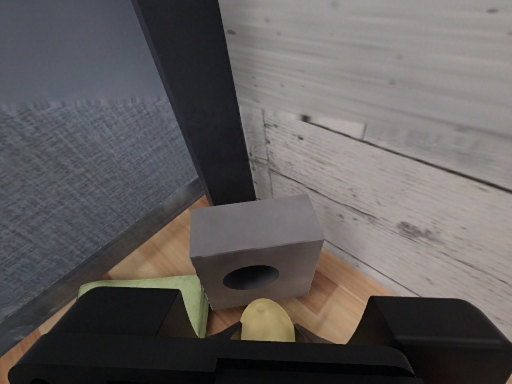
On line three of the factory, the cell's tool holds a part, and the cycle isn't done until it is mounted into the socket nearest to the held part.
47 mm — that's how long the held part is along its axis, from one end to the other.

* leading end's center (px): (258, 299)
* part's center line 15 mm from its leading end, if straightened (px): (262, 325)
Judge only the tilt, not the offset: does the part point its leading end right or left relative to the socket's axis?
left
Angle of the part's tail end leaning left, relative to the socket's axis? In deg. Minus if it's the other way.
-3.4
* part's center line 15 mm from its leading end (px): (264, 326)
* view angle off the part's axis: 78.6 degrees
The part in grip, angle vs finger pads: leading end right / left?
left
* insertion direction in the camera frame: [-0.15, -0.72, 0.68]
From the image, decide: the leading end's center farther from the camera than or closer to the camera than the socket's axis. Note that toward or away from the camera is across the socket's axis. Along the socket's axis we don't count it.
farther
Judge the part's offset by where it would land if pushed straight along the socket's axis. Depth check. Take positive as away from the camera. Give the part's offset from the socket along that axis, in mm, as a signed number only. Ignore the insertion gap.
+5.0
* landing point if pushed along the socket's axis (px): (256, 281)
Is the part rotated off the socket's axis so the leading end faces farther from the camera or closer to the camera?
closer
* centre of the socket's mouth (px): (251, 278)
